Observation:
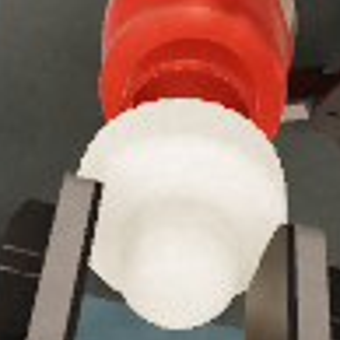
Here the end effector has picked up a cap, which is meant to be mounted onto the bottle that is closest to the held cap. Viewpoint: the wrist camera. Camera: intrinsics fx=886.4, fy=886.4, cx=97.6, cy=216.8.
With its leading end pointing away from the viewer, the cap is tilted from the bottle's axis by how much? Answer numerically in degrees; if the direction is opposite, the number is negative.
-2

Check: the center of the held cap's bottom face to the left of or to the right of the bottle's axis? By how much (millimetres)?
0.1 mm right

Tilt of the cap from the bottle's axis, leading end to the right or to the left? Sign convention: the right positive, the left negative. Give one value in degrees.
-3

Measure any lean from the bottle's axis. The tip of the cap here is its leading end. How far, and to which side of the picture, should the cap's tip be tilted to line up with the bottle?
3° to the right
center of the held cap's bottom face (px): (179, 188)
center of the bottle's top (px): (187, 125)
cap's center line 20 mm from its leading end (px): (178, 253)
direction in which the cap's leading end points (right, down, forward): [0.09, -0.57, 0.81]
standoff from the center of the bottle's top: 26.6 mm
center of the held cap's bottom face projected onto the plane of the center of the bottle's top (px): (187, 125)
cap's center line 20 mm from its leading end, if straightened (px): (172, 249)
